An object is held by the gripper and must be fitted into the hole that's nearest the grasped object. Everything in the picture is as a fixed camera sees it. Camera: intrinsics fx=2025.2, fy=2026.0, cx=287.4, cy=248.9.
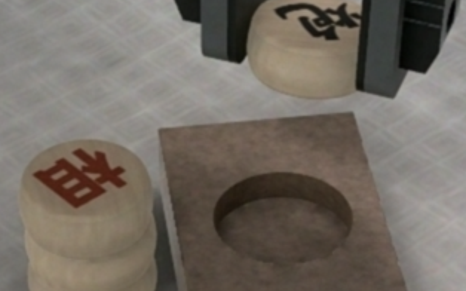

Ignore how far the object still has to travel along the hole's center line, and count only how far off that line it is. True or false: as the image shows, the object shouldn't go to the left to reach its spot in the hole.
False
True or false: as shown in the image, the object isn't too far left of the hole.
True
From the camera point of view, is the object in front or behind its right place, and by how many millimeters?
Behind, 9.2 mm
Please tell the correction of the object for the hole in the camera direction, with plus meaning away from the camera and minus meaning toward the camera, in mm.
-9.2 mm
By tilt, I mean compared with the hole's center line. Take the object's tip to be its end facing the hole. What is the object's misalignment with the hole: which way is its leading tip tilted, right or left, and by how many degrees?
Left, 3 degrees
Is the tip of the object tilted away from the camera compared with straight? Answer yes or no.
no
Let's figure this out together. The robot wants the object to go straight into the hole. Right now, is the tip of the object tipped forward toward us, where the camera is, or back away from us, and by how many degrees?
Forward toward us, 7 degrees.
